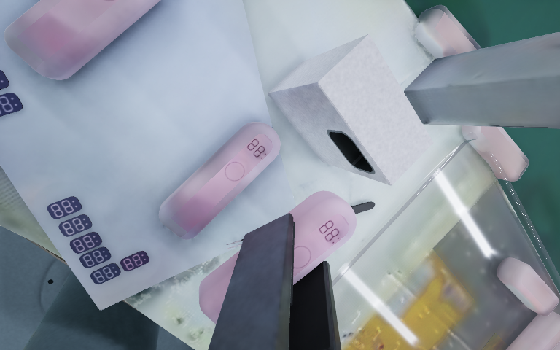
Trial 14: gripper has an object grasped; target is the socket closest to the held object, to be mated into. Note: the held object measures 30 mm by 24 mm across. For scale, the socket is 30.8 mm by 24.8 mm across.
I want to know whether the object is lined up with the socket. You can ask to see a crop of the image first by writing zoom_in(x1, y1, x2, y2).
zoom_in(180, 50, 480, 350)
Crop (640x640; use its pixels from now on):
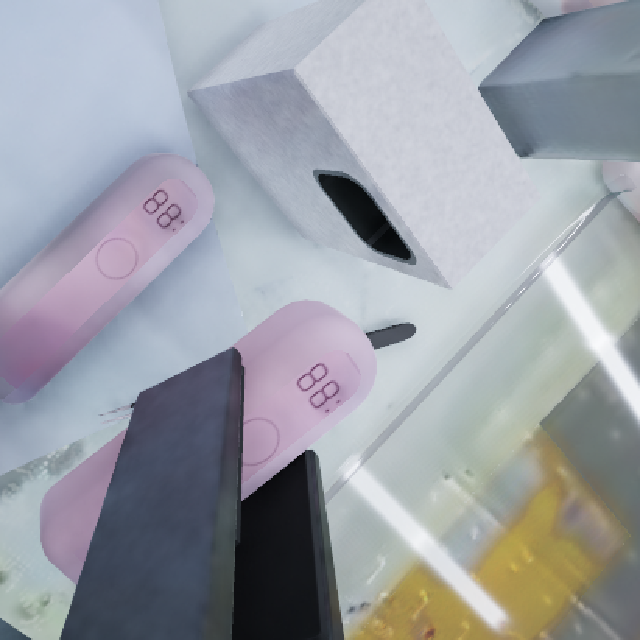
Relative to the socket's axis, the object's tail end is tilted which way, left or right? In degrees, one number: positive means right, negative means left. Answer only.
-7
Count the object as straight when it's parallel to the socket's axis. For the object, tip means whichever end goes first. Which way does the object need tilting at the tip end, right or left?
Left
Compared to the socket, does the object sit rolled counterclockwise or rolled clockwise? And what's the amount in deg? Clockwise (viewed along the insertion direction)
1 deg clockwise
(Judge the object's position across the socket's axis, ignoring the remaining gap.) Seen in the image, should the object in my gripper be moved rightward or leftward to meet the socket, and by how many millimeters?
Leftward, 20 mm
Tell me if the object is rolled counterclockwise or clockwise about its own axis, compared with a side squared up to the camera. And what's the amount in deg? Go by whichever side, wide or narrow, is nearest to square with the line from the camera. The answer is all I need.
34 deg clockwise
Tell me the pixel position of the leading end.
x=355, y=327
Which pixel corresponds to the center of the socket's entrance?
x=363, y=216
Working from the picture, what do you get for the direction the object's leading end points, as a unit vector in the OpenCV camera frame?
[0.79, -0.61, 0.07]
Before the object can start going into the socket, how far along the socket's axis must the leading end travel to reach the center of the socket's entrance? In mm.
24 mm
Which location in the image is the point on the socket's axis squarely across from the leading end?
x=303, y=276
